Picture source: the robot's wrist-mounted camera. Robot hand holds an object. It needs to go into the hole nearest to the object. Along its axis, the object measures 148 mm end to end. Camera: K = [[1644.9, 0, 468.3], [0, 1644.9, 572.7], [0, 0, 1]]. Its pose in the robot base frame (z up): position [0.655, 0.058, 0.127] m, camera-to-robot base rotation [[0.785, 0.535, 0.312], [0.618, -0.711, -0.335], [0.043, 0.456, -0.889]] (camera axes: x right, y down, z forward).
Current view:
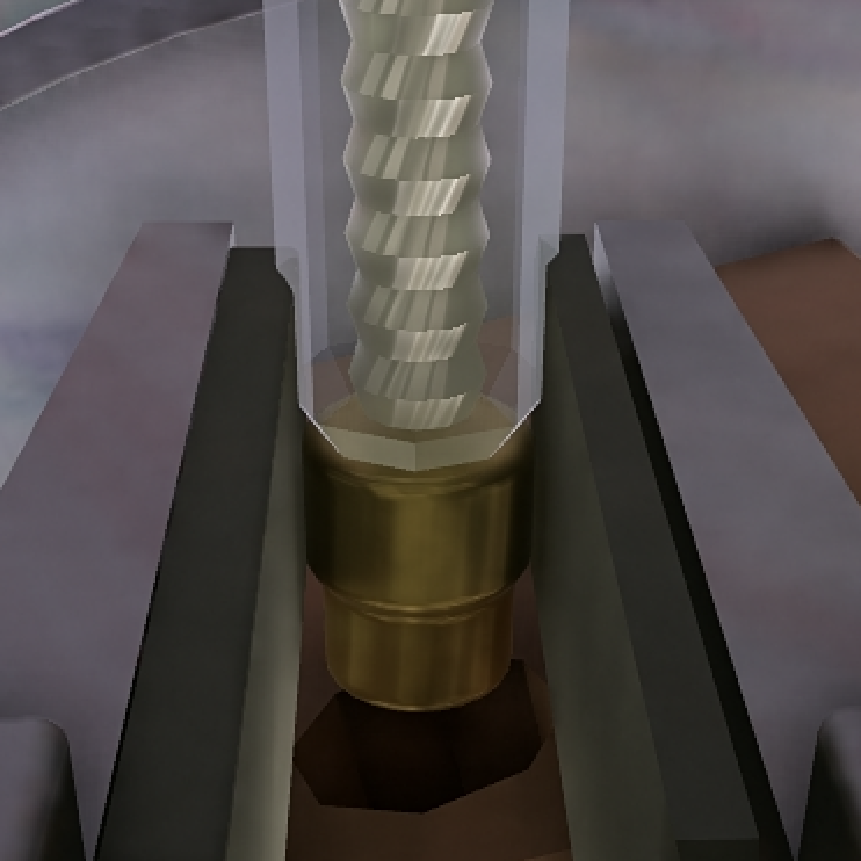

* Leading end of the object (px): (418, 672)
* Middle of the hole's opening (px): (426, 728)
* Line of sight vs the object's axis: 56°

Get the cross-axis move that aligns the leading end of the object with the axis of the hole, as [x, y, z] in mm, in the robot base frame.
[0.0, 0.0, 3.4]

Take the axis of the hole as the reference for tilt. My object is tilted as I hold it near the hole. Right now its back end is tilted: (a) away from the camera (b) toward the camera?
b

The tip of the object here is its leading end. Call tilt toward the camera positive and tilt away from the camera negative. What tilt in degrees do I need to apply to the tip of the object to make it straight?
+5°

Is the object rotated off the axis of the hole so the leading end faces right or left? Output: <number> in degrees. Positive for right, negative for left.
-12

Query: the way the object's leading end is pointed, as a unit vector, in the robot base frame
[0.61, -0.79, -0.06]

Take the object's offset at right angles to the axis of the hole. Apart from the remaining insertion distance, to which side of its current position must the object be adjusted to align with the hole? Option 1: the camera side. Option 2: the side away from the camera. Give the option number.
1

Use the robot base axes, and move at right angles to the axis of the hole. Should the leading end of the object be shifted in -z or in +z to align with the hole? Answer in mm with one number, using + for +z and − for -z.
+3

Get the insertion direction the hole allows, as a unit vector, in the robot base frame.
[0.77, -0.64, 0.00]
